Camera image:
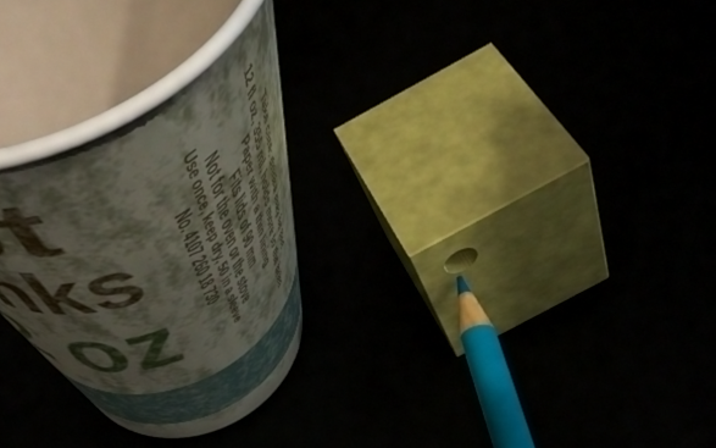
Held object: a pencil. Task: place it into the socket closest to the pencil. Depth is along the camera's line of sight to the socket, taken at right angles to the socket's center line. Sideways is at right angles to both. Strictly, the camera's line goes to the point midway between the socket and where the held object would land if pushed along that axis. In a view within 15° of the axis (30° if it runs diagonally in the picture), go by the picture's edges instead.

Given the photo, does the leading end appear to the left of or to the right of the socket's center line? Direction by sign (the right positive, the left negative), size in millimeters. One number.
-2.0
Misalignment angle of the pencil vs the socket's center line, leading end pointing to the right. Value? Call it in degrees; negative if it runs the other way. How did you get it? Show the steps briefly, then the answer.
Leading end at (459, 276)
30 mm back along its center line: (499, 402)
If it were straight, that would be at (531, 391)
The difference has a component of 33.0 px to the left
At about 5.29 px/mm, that's 33.0 / 5.29 = 6.2 mm
Its rear end leans asin(6.2 / 30) = 12° that way, so its leading end points to the right
Final answer: 12
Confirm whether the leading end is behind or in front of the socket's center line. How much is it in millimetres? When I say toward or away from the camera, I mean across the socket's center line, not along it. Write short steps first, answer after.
Leading end at (459, 276), socket at (460, 260)
Gap along the axis ≈ 0.7 mm
Pushed straight in, it lands at (457, 273)
Its miss has a component of 9.3 px away from the viewer
Scale that way ≈ 2.56 px/mm
Offset = 9.3 / 2.56 = 3.6 mm
Final answer: 3.6 mm behind
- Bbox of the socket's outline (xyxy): [444, 247, 477, 273]
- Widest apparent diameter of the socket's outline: 37 px
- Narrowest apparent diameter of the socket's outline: 20 px
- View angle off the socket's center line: 58°
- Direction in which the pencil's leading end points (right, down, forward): [-0.11, -0.76, 0.64]
